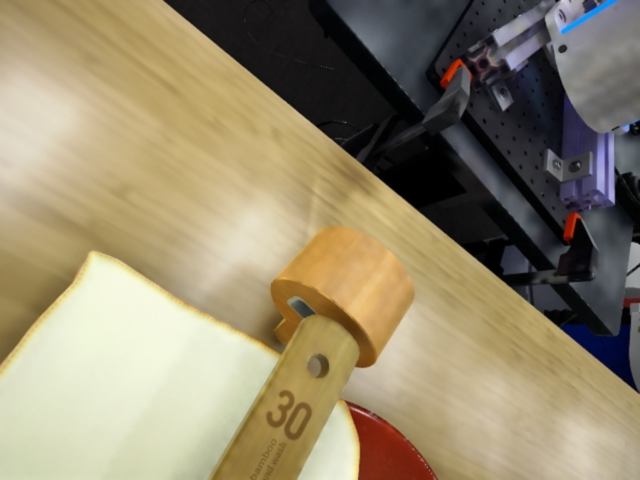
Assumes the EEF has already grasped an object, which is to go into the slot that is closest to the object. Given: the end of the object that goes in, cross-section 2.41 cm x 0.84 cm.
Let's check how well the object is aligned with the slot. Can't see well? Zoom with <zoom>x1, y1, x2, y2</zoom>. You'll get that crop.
<zoom>180, 180, 480, 480</zoom>
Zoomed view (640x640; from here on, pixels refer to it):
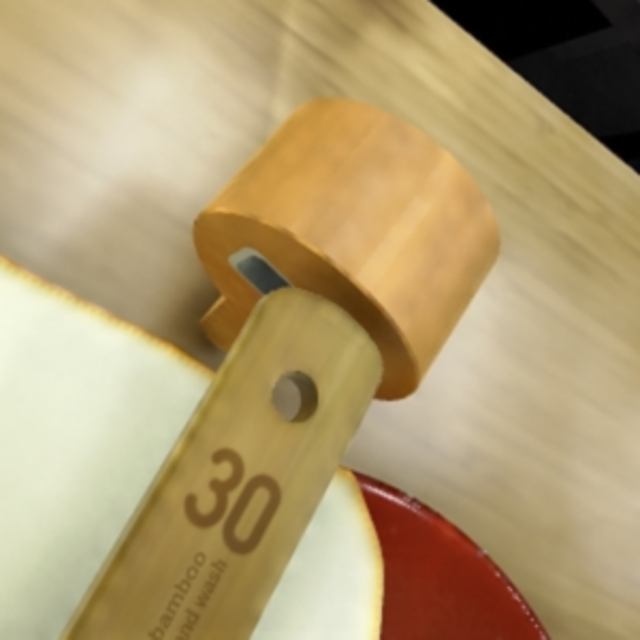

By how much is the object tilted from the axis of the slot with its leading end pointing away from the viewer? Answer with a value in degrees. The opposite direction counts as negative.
-3.1

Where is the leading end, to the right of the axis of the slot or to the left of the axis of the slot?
Right

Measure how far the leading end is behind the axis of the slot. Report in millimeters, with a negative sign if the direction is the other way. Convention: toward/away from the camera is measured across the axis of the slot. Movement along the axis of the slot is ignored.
-17.8

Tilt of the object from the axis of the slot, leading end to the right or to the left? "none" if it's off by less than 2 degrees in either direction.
Left

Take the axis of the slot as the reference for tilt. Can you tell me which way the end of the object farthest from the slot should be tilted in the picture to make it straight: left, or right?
Left

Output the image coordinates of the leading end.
[335, 310]

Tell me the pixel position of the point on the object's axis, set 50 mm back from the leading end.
[168, 599]

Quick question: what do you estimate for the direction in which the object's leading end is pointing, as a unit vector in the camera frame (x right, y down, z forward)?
[0.50, -0.72, 0.48]

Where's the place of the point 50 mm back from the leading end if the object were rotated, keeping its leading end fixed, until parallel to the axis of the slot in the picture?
[140, 576]

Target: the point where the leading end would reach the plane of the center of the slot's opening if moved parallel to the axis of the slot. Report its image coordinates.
[343, 299]
